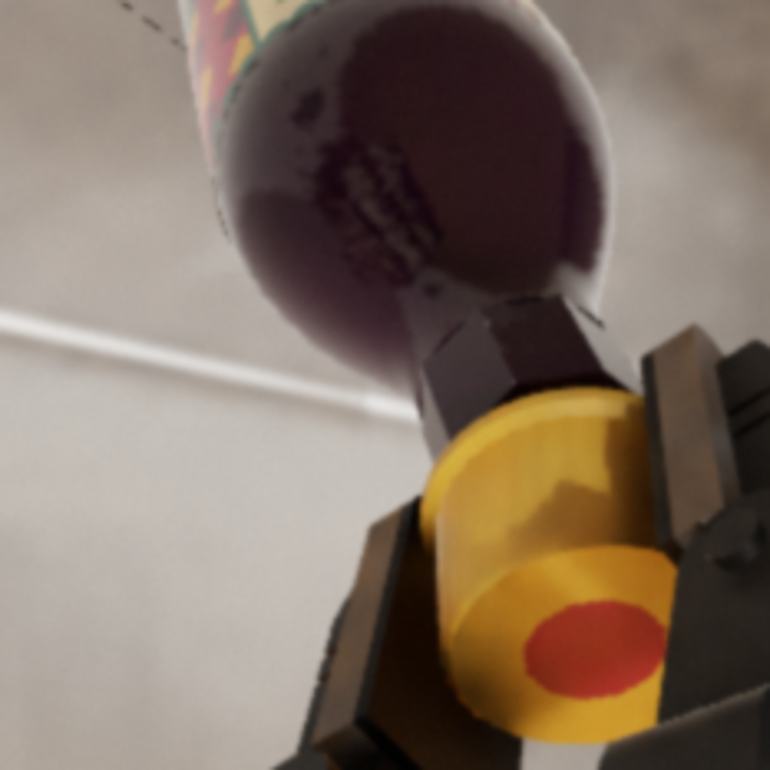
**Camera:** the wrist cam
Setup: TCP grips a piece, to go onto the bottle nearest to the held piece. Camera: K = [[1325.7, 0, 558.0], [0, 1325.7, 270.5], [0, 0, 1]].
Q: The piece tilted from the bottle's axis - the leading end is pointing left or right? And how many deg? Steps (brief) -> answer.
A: Leading end at (572, 507)
10 mm back along its center line: (583, 574)
If it were straight, that would be at (602, 570)
The difference has a component of 19.1 px left
At about 9.75 px/mm, that's 19.1 / 9.75 = 2.0 mm
Its back end leans asin(2.0 / 10) = 12° that way, so its leading end points right
=> 12 degrees right

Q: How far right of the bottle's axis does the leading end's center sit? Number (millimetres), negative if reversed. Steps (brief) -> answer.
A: Leading end at (572, 507), bottle at (557, 464)
Gap along the axis ≈ 7.1 mm
Pushed straight on, it lands at (553, 466)
Its miss has a component of 4.2 px left
Scale that way ≈ 8.84 px/mm
Offset = 4.2 / 8.84 = 0.5 mm
=> -0.5

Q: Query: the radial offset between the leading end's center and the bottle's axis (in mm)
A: 0.5
